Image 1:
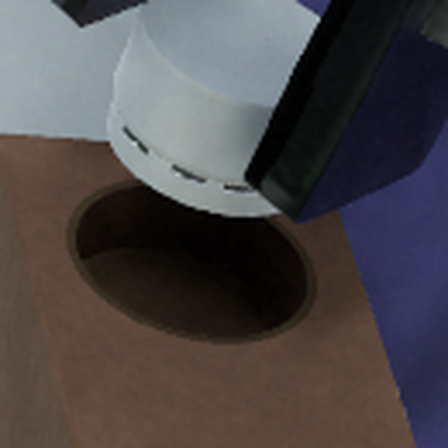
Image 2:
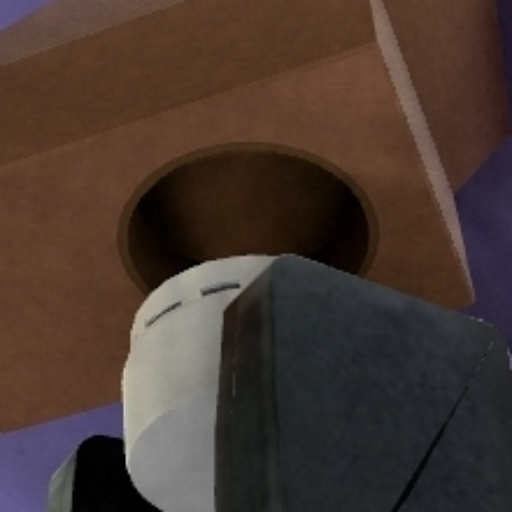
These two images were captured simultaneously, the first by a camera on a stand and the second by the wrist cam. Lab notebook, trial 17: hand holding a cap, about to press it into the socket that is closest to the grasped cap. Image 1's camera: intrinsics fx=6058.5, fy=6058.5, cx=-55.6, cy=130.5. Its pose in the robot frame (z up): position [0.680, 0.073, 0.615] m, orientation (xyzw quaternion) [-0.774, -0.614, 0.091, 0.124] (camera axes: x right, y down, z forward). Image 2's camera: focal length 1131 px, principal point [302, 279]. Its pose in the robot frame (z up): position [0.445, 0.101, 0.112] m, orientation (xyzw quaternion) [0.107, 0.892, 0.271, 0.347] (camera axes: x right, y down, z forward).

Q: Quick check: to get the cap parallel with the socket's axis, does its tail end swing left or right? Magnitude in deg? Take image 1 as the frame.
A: left, 2°

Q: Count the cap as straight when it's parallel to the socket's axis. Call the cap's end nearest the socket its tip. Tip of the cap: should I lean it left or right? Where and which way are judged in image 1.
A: Right.
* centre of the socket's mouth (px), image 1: [192, 259]
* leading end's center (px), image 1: [208, 152]
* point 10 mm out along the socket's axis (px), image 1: [217, 180]
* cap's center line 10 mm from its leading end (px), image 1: [238, 69]
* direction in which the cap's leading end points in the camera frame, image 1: [-0.26, 0.79, 0.55]
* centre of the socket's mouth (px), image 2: [249, 243]
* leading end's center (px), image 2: [249, 334]
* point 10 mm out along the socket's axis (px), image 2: [251, 320]
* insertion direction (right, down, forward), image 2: [-0.05, -0.72, 0.69]
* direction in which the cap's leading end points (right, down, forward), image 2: [-0.09, -0.74, 0.66]
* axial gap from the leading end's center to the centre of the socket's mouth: 13.1 mm
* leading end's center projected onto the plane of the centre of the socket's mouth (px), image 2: [246, 231]
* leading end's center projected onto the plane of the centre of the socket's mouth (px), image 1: [175, 256]
